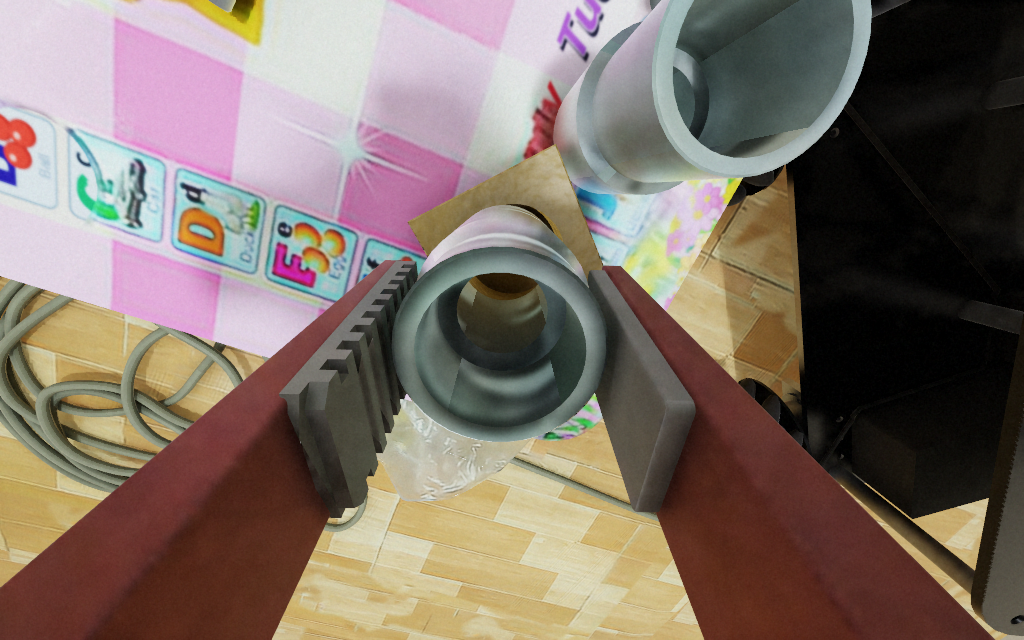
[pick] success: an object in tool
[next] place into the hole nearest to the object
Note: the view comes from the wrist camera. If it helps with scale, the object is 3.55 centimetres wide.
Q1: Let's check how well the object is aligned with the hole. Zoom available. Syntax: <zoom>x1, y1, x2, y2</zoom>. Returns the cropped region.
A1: <zoom>360, 140, 630, 410</zoom>
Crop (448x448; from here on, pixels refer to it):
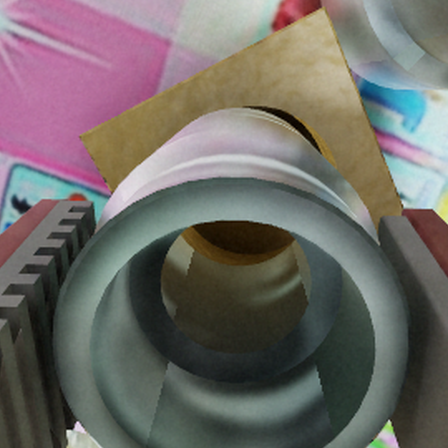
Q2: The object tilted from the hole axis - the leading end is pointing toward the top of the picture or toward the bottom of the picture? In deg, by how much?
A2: 1° up
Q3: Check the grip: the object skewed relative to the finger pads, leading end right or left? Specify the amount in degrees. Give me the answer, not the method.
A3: 0°
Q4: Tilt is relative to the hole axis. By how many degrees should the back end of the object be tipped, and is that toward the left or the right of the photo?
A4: 2°, toward the right.
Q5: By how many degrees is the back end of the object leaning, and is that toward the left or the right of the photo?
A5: 2°, toward the left.
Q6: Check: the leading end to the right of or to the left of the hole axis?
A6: Left
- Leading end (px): (239, 198)
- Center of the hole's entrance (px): (255, 196)
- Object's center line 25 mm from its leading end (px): (238, 227)
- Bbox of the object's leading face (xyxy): [153, 108, 324, 278]
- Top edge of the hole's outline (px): (255, 105)
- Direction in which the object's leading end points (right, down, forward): [-0.01, -0.36, 0.93]
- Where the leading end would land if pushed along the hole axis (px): (239, 195)
